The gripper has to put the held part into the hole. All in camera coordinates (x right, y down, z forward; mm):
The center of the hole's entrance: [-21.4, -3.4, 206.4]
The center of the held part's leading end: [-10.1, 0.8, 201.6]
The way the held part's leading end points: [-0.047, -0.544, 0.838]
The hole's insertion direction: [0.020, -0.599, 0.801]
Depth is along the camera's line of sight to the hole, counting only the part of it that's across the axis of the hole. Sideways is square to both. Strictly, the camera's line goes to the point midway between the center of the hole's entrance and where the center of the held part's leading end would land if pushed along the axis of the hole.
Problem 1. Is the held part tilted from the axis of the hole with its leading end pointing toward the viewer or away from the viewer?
away

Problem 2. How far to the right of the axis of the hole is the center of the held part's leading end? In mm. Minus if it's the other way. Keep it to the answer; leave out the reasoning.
11.3

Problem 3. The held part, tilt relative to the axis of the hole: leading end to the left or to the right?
left
